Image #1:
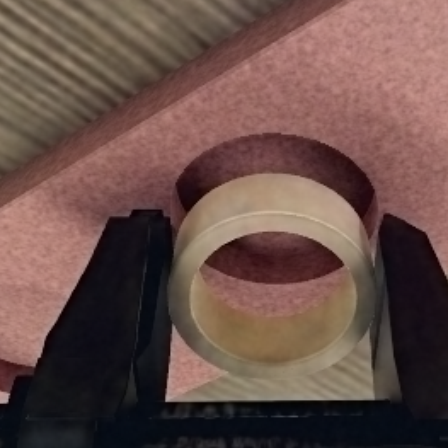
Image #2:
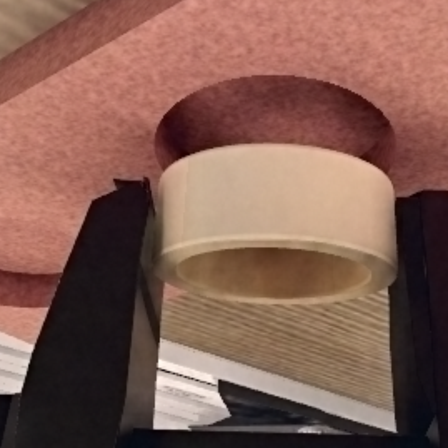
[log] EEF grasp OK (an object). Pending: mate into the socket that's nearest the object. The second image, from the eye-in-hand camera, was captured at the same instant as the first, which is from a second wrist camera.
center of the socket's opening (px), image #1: (275, 214)
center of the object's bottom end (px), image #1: (273, 256)
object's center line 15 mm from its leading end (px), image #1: (273, 301)
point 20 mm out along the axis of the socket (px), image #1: (272, 286)
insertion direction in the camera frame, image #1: [-0.03, -0.62, 0.78]
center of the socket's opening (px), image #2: (275, 153)
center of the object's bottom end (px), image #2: (275, 188)
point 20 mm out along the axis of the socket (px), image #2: (275, 252)
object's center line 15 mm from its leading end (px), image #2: (274, 275)
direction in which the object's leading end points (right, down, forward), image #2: [0.03, -0.86, 0.50]
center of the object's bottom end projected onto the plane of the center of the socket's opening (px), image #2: (275, 144)
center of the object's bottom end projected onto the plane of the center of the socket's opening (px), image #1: (274, 224)
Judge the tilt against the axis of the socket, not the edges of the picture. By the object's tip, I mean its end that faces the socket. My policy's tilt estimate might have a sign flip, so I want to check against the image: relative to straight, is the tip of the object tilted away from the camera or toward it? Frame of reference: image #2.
The tip is tilted toward the camera.
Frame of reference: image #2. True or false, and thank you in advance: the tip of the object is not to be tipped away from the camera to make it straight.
False
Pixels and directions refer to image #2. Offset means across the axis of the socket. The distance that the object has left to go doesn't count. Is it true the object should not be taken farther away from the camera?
No
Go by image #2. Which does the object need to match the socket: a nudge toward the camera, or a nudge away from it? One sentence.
It needs a nudge away from the camera.
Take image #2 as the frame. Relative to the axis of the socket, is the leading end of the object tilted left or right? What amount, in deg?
right, 1 deg
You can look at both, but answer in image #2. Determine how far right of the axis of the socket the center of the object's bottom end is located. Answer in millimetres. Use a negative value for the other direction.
0
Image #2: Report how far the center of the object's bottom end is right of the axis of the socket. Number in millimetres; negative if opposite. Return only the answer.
0
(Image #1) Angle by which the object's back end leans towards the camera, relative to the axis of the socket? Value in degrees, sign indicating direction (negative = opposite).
11
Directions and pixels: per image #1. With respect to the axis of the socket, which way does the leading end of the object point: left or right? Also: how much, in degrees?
left, 1 deg
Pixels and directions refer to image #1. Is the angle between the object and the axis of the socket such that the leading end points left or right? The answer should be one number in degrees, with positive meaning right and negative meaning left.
-1
